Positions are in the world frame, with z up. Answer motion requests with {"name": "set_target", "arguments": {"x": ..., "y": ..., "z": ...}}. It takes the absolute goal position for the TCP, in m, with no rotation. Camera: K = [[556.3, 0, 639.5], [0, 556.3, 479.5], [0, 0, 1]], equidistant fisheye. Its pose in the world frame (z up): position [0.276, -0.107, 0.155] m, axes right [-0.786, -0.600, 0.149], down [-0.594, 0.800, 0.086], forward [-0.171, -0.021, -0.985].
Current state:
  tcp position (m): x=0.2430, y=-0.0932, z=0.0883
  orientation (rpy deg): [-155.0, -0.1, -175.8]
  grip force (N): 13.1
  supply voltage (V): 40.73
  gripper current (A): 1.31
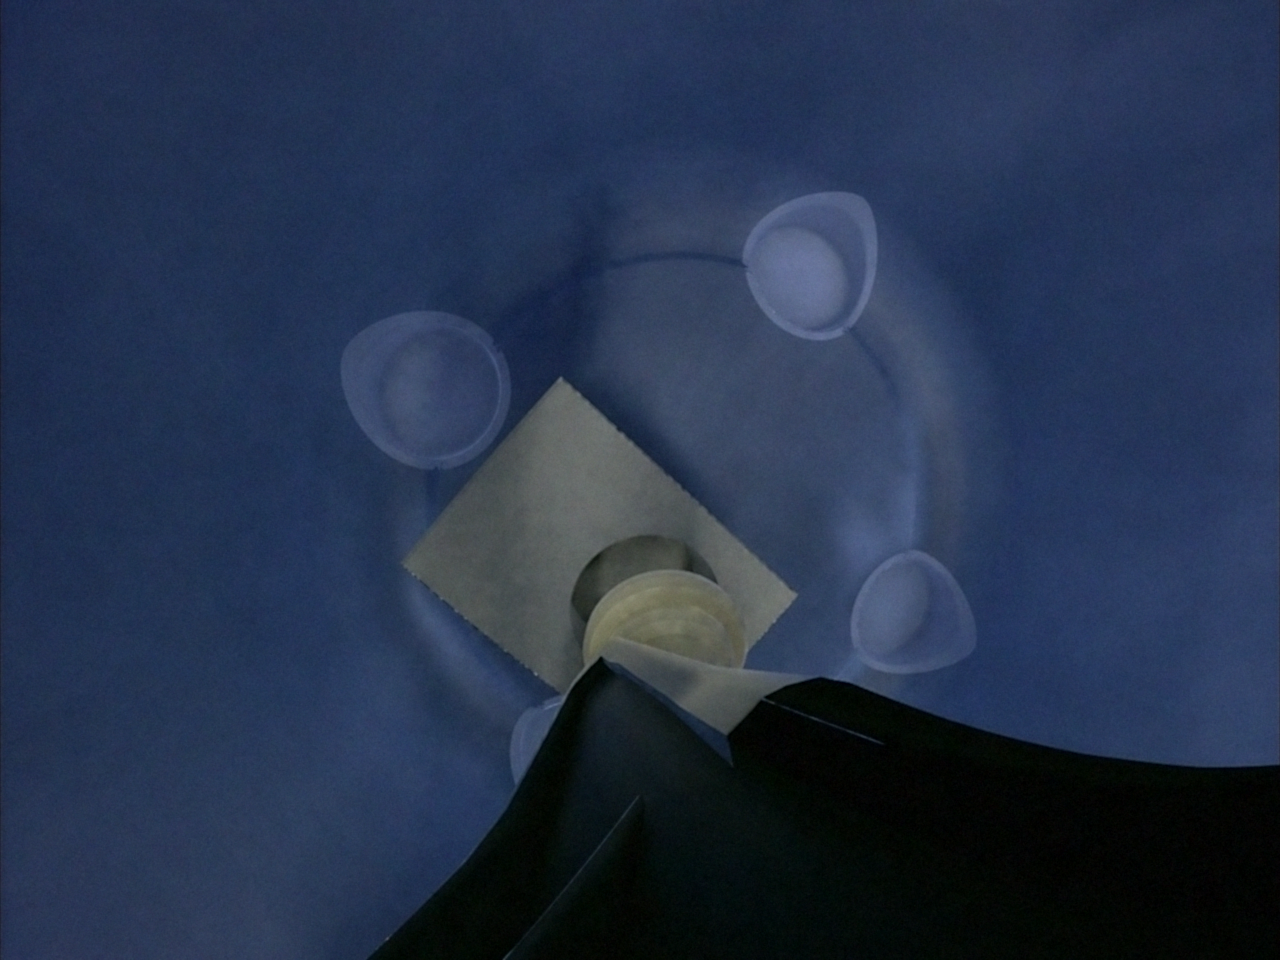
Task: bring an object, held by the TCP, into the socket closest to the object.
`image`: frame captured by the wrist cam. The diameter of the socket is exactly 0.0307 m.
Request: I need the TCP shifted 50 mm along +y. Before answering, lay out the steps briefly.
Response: Now at x=0.2430, y=-0.0932, z=0.0883
Move by x=0.0000, y=0.0500, z=0.0000
x: 0.2430 + 0.0000 = 0.2430
y: -0.0932 + 0.0500 = -0.0432
z: 0.0883 + 0.0000 = 0.0883
So: {"name": "set_target", "arguments": {"x": 0.2430, "y": -0.0432, "z": 0.0883}}
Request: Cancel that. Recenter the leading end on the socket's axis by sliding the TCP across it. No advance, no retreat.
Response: {"name": "set_target", "arguments": {"x": 0.2415, "y": -0.0923, "z": 0.0883}}
